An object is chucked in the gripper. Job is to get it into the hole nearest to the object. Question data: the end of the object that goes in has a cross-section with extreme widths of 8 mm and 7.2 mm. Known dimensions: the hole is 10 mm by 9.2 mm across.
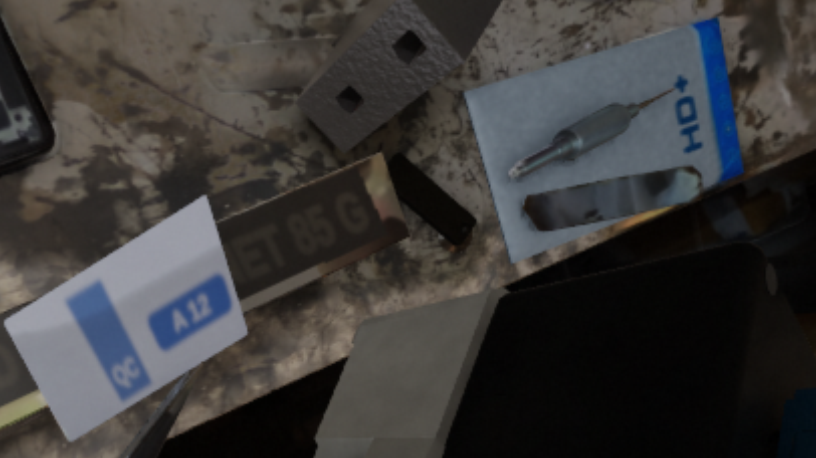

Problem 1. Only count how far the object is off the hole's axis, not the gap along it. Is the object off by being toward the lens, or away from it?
Away from the lens, 6.2 mm.

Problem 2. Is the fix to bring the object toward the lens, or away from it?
Toward the lens, 6.2 mm.

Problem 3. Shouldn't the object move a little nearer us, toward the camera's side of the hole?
Yes

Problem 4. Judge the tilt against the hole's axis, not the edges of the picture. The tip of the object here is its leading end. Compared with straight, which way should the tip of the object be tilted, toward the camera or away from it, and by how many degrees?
Away from the camera, 4°
